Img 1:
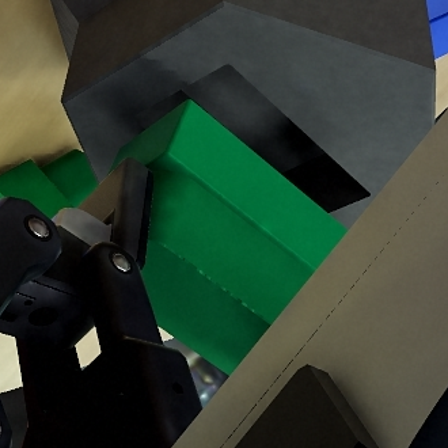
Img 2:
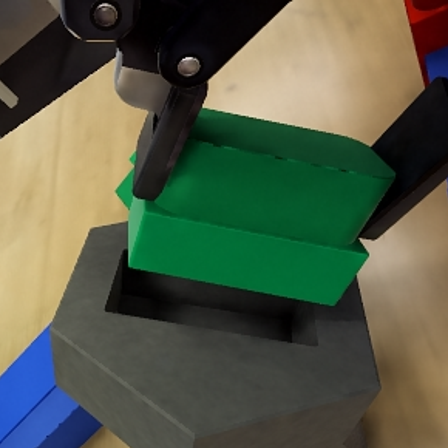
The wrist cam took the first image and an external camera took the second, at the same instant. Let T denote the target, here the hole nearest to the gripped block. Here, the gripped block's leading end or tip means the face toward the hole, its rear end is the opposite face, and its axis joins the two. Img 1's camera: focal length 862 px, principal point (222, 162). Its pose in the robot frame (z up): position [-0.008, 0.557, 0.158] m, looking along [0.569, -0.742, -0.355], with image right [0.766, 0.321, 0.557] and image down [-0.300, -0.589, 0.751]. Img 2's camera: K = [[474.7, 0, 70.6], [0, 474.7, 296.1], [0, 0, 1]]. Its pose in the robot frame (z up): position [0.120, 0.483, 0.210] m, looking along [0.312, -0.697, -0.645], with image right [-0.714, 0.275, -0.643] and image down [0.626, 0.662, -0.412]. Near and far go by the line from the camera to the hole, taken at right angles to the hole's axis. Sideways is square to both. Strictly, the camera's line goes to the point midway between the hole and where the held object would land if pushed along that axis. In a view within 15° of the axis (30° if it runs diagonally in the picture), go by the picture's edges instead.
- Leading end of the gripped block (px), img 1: (241, 196)
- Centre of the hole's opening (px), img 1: (256, 158)
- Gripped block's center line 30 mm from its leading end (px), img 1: (211, 285)
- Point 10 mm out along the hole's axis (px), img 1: (255, 186)
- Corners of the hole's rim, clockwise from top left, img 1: (131, 117), (228, 62), (372, 195), (279, 233)
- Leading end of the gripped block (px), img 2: (224, 257)
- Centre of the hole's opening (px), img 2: (209, 292)
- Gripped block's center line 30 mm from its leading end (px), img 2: (263, 171)
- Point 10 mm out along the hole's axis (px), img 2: (214, 270)
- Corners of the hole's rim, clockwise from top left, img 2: (123, 248), (310, 274), (318, 347), (103, 311)
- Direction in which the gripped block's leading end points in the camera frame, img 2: [-0.16, 0.75, 0.64]
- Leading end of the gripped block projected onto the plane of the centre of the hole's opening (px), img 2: (217, 287)
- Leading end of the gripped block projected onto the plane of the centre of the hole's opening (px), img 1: (243, 157)

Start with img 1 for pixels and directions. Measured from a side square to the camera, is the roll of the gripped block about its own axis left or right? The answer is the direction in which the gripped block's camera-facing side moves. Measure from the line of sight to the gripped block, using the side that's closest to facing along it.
Right

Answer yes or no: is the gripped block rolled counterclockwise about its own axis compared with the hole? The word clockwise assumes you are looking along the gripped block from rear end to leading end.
Yes

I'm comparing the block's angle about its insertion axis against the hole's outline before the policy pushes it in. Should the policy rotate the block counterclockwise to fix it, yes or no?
No.

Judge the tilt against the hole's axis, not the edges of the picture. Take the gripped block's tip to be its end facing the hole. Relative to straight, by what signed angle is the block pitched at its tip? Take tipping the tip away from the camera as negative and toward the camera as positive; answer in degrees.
-4°

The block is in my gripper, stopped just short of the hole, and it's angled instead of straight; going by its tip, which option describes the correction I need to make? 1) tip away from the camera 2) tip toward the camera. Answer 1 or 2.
2

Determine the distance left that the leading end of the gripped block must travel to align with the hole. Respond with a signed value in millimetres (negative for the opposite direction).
-4
